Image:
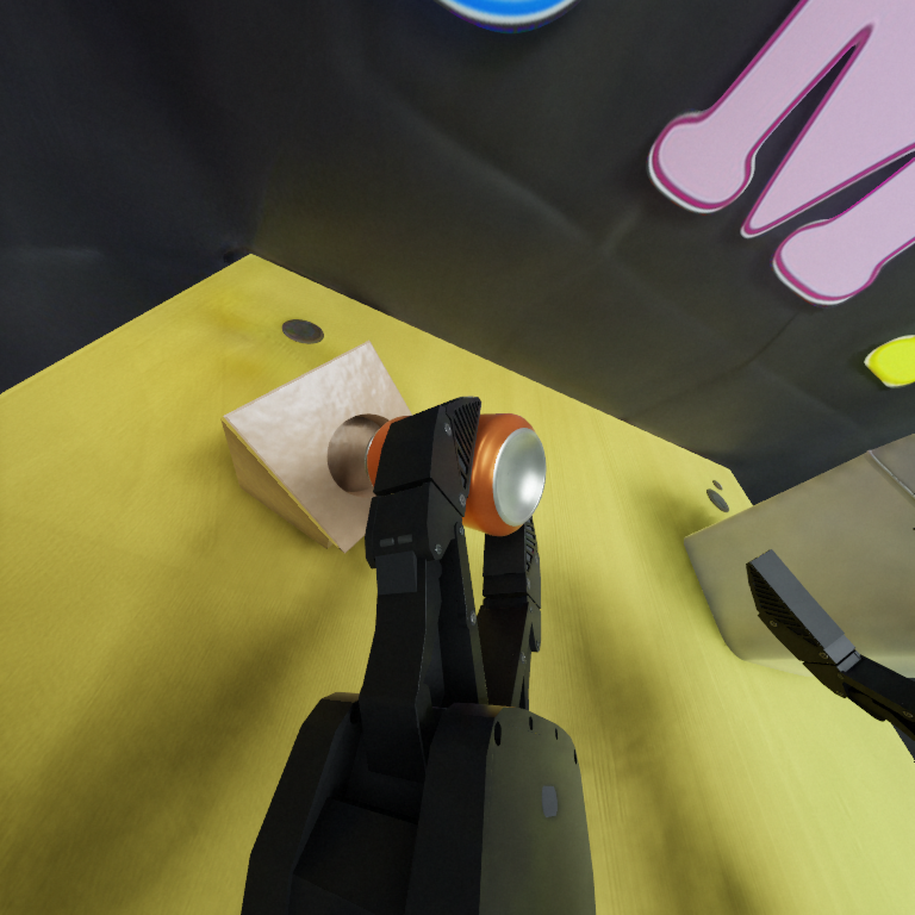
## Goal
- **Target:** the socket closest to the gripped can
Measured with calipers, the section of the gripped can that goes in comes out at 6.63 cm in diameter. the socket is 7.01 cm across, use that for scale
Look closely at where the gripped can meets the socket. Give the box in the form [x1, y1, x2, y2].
[280, 300, 620, 640]
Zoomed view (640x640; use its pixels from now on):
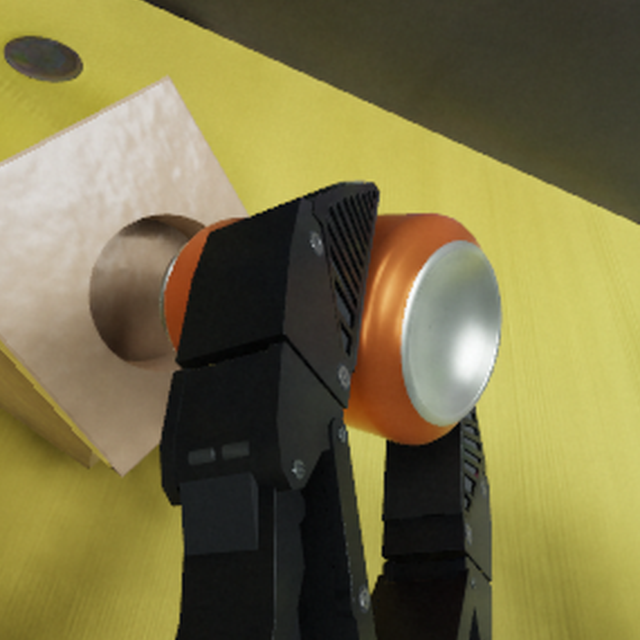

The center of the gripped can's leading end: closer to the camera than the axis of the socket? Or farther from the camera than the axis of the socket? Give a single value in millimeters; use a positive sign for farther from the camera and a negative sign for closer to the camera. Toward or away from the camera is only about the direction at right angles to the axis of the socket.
8.1

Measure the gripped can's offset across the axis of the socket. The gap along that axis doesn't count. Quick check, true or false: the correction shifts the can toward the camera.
True

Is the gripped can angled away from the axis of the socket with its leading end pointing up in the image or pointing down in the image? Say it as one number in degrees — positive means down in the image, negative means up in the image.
-1

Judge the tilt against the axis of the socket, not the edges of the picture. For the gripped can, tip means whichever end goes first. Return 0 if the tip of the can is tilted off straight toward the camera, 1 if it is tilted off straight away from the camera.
0

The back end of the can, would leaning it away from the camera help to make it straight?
No

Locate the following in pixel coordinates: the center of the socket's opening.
(171, 293)

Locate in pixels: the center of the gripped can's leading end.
(217, 298)

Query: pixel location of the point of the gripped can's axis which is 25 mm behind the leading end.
(255, 304)

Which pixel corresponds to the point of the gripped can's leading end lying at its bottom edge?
(208, 363)

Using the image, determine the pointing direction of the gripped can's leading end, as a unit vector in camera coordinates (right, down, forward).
[-0.72, -0.08, 0.68]

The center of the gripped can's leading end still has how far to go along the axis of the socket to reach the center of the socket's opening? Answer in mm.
27.4 mm

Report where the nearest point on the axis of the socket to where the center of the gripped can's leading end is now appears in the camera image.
(199, 297)

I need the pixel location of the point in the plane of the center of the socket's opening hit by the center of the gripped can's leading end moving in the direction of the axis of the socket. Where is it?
(188, 294)
